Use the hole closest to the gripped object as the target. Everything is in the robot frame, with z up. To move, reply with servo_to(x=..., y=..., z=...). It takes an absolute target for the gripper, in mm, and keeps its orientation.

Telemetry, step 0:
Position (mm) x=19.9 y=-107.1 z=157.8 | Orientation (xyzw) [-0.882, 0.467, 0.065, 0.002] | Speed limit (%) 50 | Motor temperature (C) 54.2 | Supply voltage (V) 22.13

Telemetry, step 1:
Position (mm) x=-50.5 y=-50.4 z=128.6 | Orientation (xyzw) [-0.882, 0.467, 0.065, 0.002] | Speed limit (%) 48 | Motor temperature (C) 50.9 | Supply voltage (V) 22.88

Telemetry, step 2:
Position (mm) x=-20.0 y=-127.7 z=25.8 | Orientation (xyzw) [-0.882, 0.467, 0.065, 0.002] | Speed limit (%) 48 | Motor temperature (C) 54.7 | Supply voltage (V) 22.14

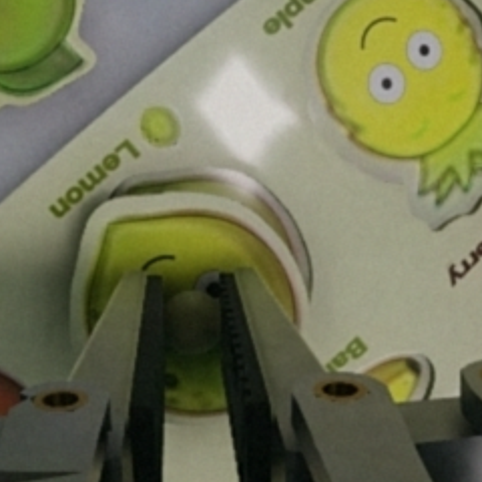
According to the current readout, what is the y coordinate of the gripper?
-127.7 mm

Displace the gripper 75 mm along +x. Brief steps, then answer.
Now at x=-20.0 y=-127.7 z=25.8
Move by x=75.0 y=0.0 z=0.0
x: -20.0 + 75.0 = 55.0
y: -127.7 + 0.0 = -127.7
z: 25.8 + 0.0 = 25.8
=> servo_to(x=55.0, y=-127.7, z=25.8)
